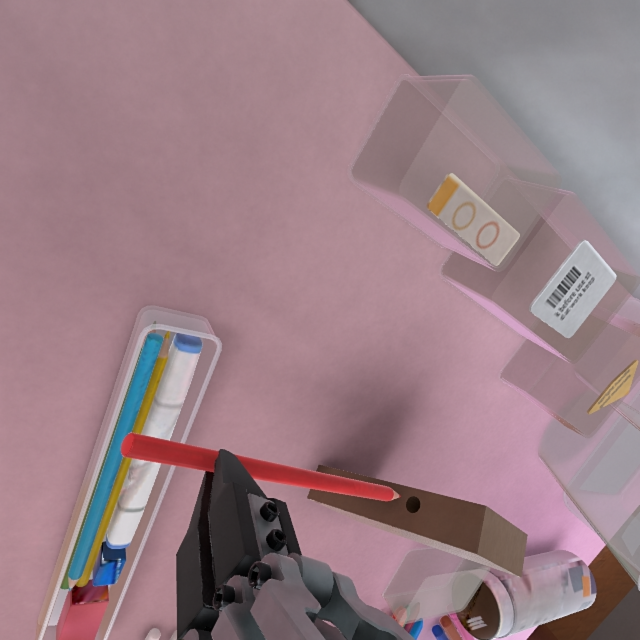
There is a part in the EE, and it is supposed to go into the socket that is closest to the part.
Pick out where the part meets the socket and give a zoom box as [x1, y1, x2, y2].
[360, 430, 460, 530]
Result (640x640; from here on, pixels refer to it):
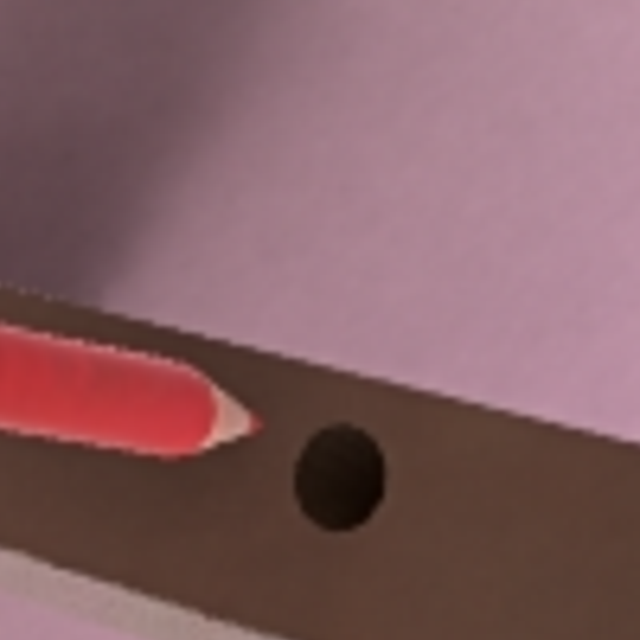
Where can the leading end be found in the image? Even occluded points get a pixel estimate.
[257, 425]
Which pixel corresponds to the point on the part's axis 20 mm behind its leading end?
[135, 401]
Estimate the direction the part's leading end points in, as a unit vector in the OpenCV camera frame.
[0.63, 0.36, 0.69]
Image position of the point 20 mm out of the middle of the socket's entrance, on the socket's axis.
[221, 410]
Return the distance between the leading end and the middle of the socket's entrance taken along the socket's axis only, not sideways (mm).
6.6 mm
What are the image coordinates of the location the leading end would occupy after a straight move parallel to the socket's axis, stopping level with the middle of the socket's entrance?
[295, 446]
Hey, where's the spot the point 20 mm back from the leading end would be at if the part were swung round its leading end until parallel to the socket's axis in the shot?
[135, 355]
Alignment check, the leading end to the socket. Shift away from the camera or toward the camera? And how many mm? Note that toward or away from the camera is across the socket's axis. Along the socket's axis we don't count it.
Toward, 5.3 mm
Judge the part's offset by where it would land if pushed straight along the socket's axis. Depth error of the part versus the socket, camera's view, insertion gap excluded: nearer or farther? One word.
farther
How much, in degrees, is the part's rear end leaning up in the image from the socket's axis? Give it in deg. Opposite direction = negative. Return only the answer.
-9
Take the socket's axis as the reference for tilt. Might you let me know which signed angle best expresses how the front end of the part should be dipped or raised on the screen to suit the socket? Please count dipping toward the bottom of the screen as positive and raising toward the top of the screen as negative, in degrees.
+9°
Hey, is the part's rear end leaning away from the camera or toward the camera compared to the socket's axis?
Toward
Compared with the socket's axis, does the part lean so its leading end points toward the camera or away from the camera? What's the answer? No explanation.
Away
